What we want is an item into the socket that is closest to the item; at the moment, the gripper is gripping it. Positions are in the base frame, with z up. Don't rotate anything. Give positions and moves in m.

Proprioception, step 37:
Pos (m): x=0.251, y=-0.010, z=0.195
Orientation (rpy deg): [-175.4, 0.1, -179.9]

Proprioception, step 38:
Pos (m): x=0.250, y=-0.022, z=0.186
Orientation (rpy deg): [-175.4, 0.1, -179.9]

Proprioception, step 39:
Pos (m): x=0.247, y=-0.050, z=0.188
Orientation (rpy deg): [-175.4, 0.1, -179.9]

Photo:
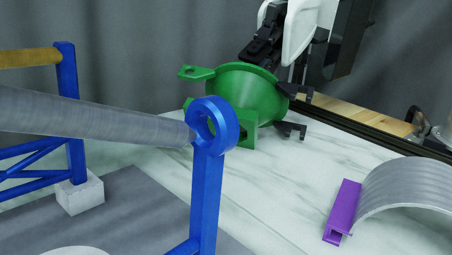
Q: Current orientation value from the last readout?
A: [-175.4, 0.1, -179.9]
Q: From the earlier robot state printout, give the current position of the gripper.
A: x=0.247, y=-0.050, z=0.188
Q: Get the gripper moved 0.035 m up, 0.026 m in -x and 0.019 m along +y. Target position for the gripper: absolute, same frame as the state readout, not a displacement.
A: x=0.221, y=-0.031, z=0.223
